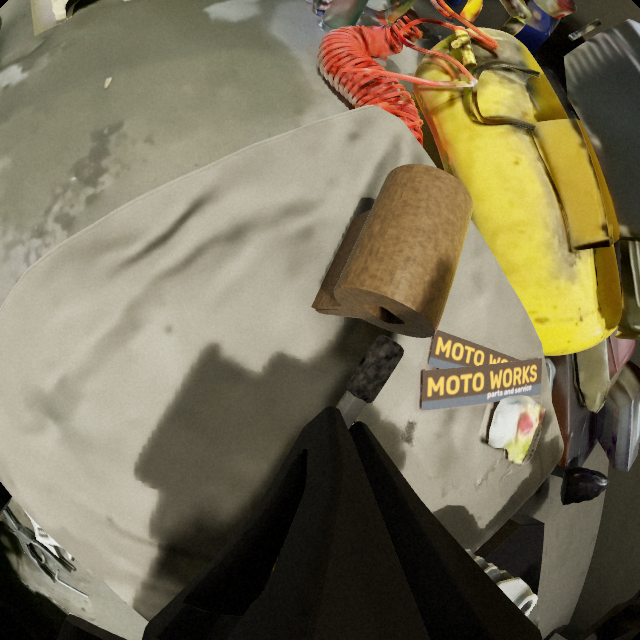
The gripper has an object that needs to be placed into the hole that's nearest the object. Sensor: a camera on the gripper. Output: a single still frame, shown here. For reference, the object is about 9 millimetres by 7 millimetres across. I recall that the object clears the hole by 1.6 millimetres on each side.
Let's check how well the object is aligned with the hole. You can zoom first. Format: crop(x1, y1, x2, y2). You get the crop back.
crop(280, 250, 460, 430)
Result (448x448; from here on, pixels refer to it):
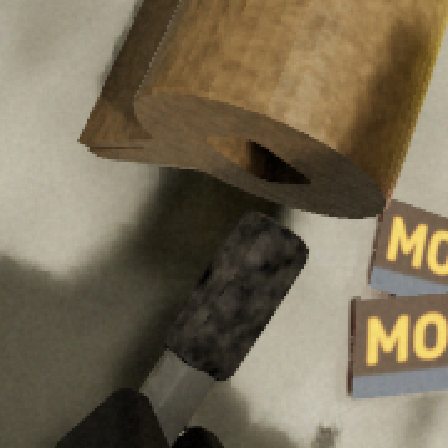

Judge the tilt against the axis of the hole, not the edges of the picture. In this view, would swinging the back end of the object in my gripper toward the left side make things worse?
Yes

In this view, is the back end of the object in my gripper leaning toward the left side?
Yes

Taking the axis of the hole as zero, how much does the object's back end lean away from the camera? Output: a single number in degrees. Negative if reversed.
6

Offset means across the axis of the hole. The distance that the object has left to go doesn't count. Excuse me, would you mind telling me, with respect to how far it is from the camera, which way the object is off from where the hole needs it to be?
Too far from the camera
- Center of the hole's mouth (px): [257, 161]
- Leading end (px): [281, 226]
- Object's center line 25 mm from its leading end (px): [167, 400]
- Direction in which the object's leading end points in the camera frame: [0.55, -0.84, 0.05]
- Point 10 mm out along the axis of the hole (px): [226, 237]
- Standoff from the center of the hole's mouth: 5.7 mm
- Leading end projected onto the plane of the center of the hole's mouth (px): [298, 183]
